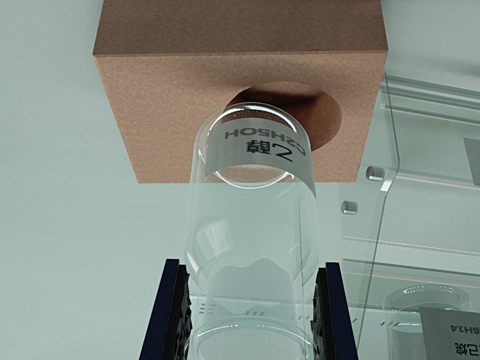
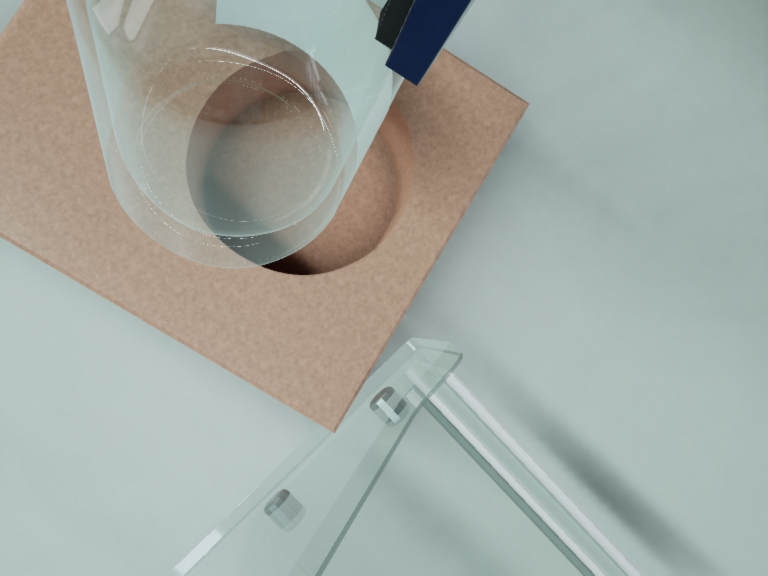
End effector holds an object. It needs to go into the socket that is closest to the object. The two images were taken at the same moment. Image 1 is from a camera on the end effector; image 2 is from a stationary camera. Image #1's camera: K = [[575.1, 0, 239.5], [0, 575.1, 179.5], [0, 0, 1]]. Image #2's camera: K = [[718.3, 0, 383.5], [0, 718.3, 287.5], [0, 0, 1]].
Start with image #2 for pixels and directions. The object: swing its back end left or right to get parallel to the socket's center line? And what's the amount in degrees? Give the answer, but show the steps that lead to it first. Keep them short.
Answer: Leading end at x=230, y=161
30 mm back along its center line: x=240, y=76
If it were straight, that would be at x=212, y=116
The difference has a component of 27.4 px right
At about 6.79 px/mm, that's 27.4 / 6.79 = 4.0 mm
Its back end leans asin(4.0 / 30) = 8° that way, so its leading end points left
So: left, 8°
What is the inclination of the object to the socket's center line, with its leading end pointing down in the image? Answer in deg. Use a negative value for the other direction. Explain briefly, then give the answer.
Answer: Leading end at x=230, y=161
30 mm back along its center line: x=240, y=76
If it were straight, that would be at x=212, y=116
The difference has a component of 42.4 px up in the image
At about 6.57 px/mm, that's 42.4 / 6.57 = 6.5 mm
Its back end leans asin(6.5 / 30) = 13° that way, so its leading end points down in the image
So: 13
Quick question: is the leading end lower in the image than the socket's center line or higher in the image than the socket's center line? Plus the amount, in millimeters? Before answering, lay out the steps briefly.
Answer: Leading end at x=230, y=161, socket at x=302, y=162
Gap along the axis ≈ 5.3 mm
Pushed straight in, it lands at x=233, y=167
Its miss has a component of 6.4 px down in the image
Scale that way ≈ 4.98 px/mm
Offset = 6.4 / 4.98 = 1.3 mm
So: lower, 1.3 mm
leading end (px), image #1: x=251, y=147
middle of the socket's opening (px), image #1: x=280, y=123
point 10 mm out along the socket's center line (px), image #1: x=281, y=145
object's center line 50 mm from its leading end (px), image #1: x=250, y=248
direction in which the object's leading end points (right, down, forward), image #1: [0.02, -0.68, 0.73]
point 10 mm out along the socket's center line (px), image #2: x=302, y=150
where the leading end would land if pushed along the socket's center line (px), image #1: x=251, y=136
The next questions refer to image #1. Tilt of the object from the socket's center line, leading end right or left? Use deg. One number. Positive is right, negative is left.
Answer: 0
